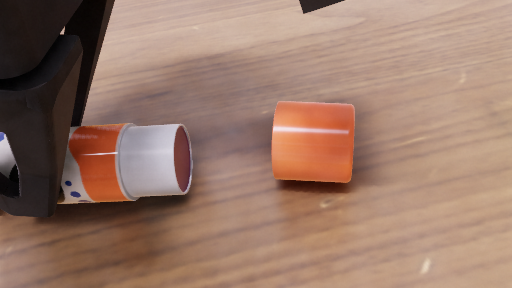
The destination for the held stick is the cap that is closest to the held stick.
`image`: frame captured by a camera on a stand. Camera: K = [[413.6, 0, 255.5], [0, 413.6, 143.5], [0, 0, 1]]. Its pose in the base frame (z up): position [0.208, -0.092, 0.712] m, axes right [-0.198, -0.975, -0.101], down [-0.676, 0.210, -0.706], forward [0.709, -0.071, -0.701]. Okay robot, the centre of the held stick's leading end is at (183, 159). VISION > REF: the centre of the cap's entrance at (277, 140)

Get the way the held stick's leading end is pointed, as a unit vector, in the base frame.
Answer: [-0.22, -0.97, 0.00]
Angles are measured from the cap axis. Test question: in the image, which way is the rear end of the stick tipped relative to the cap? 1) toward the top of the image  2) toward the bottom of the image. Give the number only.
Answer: 2
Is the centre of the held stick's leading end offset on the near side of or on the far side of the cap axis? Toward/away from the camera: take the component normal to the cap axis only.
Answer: near side
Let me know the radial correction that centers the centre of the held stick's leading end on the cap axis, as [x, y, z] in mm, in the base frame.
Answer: [11.0, -4.3, -0.4]
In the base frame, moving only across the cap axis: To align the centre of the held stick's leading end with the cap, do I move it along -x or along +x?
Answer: +x
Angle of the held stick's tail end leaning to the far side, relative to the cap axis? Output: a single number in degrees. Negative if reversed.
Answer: -6
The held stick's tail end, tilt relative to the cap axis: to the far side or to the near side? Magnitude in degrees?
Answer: 6° to the near side
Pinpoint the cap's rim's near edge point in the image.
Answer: (272, 138)
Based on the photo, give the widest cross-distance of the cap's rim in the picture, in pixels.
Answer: 73
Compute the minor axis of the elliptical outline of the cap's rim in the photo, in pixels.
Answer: 10
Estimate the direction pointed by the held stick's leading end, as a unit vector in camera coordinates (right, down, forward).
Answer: [0.99, -0.06, -0.09]
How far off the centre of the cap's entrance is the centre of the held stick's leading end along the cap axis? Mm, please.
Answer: 31.0 mm
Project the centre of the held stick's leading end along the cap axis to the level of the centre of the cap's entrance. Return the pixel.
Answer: (273, 164)
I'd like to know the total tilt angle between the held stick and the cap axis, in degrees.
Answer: 8
